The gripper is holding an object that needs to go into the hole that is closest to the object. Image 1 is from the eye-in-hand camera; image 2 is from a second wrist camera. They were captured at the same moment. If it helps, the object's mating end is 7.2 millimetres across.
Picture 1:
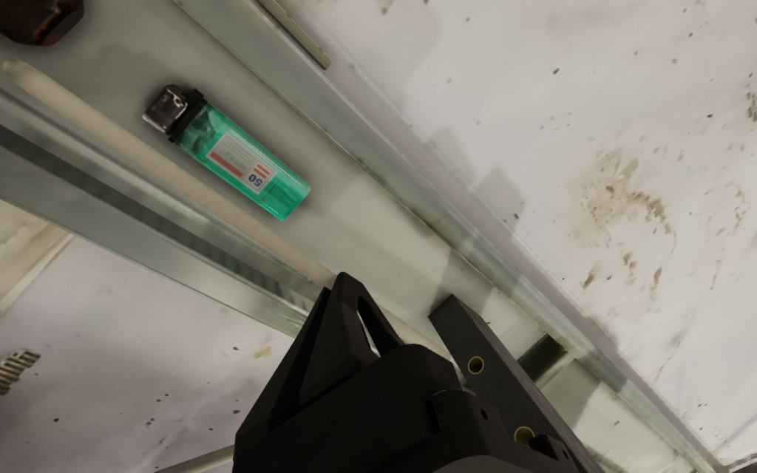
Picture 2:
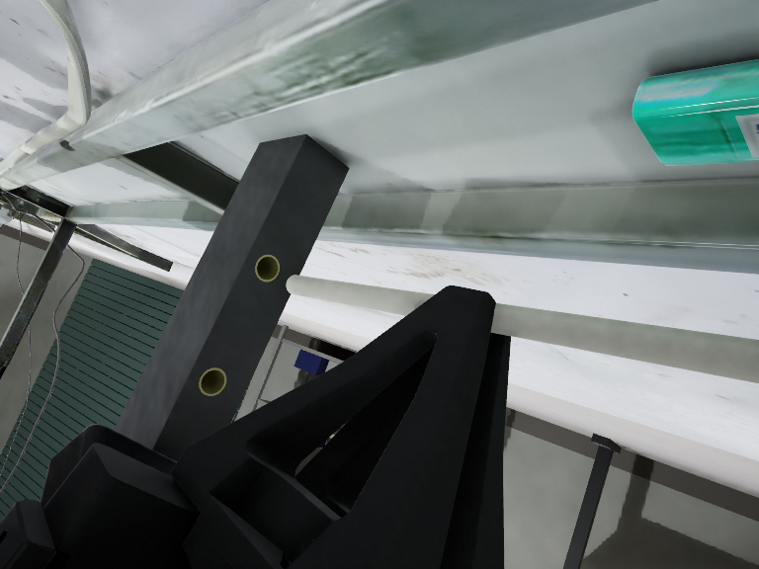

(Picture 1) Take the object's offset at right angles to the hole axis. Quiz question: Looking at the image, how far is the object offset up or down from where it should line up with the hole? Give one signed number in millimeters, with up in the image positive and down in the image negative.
-6 mm

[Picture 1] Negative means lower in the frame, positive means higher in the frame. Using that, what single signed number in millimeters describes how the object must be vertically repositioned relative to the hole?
+6 mm

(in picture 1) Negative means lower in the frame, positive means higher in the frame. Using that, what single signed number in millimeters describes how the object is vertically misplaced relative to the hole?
-6 mm

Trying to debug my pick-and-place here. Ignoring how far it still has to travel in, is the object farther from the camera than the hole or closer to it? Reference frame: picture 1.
Closer

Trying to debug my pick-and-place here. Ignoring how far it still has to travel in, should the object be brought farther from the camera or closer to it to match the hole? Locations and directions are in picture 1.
Farther

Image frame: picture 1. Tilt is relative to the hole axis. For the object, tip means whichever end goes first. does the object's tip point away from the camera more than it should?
no
